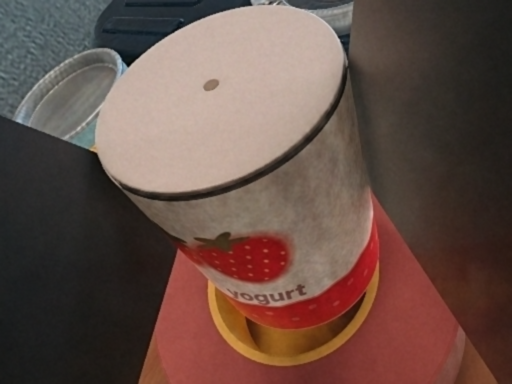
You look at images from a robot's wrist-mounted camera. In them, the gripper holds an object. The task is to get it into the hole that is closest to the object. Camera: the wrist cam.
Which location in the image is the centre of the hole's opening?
[287, 270]
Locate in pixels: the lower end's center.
[295, 250]
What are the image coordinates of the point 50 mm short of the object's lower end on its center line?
[233, 129]
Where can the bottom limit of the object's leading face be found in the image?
[300, 331]
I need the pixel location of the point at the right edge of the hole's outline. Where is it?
[368, 256]
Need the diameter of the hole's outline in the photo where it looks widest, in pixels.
164 px
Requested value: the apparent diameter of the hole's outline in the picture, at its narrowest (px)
145 px
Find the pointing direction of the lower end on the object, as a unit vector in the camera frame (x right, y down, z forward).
[0.31, 0.57, 0.76]
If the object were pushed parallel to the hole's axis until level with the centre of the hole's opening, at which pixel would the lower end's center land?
[304, 261]
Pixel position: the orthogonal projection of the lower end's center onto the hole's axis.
[277, 259]
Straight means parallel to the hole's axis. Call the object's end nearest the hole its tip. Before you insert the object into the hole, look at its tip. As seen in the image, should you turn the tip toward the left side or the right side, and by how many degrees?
The right side, 5 degrees
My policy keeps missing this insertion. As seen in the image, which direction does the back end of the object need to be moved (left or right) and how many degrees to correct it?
Left, 5 degrees
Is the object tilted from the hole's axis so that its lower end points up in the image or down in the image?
Down
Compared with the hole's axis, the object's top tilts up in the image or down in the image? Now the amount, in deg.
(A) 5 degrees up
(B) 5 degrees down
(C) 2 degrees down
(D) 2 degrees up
D
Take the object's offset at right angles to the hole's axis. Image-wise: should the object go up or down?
Down
